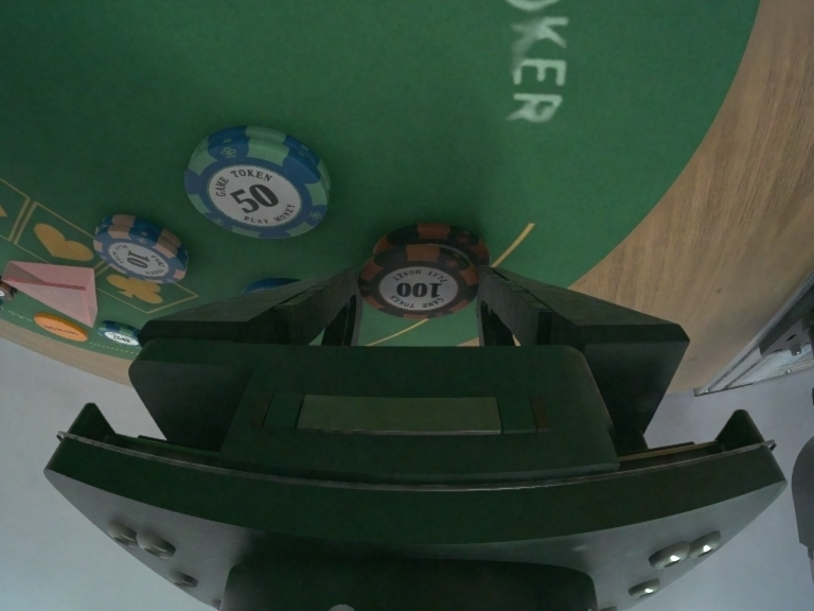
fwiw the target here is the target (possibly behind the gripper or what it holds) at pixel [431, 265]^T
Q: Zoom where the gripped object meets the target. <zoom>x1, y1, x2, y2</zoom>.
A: <zoom>290, 140, 560, 410</zoom>
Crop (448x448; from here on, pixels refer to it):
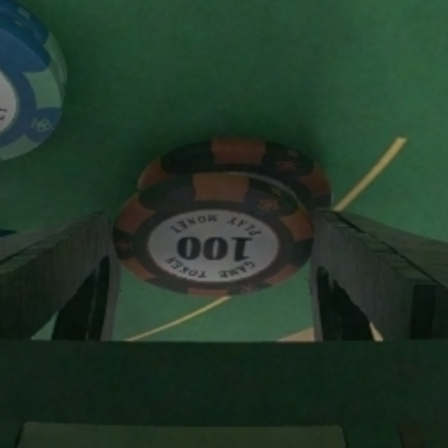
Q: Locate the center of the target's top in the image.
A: (234, 207)
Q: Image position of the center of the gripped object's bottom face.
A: (213, 235)
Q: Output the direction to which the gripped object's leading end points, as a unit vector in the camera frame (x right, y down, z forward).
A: [0.02, -0.86, 0.52]
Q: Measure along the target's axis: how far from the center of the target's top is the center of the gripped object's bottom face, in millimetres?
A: 6.6 mm
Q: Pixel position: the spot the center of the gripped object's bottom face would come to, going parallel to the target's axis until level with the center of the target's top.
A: (213, 207)
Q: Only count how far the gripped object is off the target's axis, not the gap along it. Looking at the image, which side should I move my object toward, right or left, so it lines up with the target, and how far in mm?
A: Right, 4.2 mm
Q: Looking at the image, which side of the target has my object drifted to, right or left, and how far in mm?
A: Left, 4.2 mm
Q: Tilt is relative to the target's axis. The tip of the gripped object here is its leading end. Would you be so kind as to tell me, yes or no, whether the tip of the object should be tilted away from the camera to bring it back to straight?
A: No
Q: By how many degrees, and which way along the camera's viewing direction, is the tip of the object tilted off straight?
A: 7° away from the camera
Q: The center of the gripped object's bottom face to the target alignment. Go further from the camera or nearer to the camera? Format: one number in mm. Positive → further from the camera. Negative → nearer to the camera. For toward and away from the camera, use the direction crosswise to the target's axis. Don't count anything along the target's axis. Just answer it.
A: 0.0
